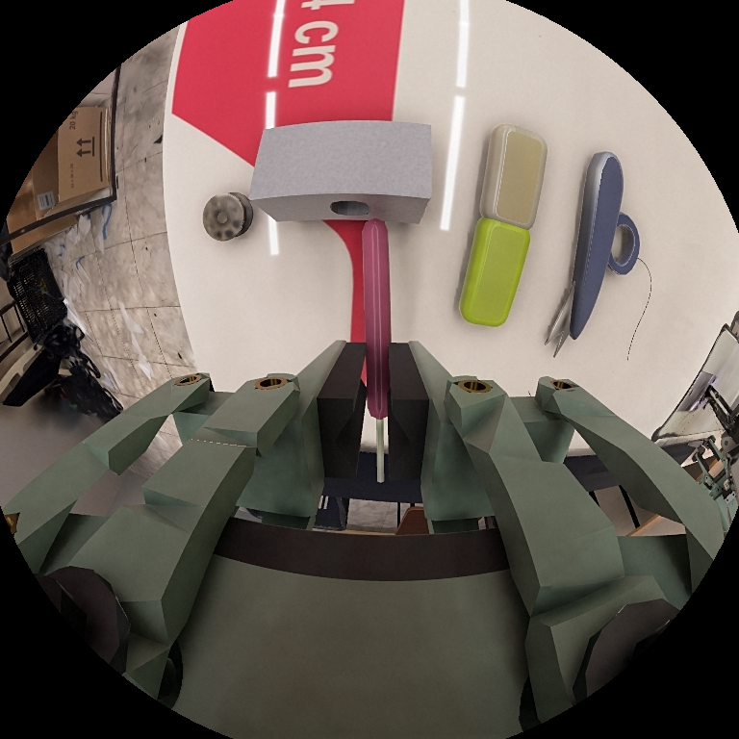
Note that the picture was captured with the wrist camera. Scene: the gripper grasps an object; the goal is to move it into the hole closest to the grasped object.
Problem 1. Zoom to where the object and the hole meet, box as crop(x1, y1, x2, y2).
crop(320, 150, 470, 300)
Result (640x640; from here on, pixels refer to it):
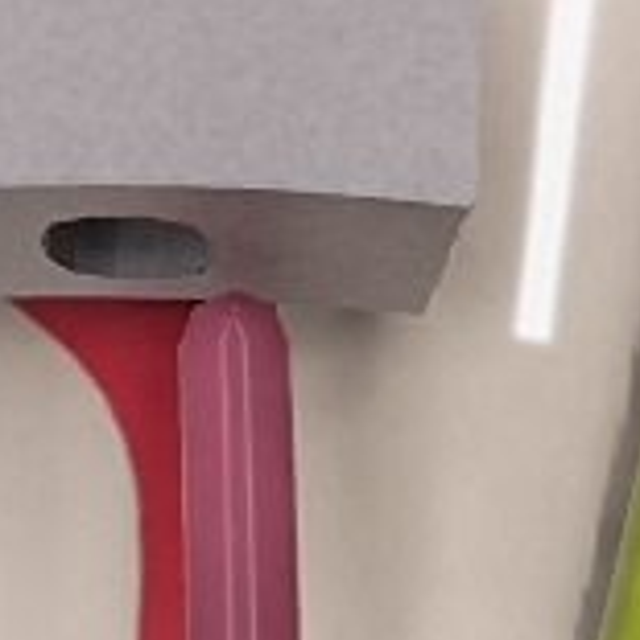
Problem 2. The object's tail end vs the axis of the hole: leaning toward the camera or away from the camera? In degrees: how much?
1.7° toward
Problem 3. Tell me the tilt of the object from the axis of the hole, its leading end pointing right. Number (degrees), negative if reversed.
-5.1
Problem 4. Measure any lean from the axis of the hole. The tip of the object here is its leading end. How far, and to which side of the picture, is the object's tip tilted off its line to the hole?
5.1° to the left
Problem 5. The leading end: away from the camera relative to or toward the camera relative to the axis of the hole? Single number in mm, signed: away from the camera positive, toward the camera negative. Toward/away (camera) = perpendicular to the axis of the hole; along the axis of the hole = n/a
+2.7
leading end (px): x=233, y=295
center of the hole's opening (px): x=128, y=249
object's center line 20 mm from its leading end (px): x=240, y=500
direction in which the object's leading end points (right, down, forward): [-0.03, -0.98, -0.17]
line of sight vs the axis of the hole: 67.9°
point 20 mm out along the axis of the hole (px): x=111, y=457
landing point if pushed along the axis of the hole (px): x=235, y=267
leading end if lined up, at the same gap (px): x=126, y=278
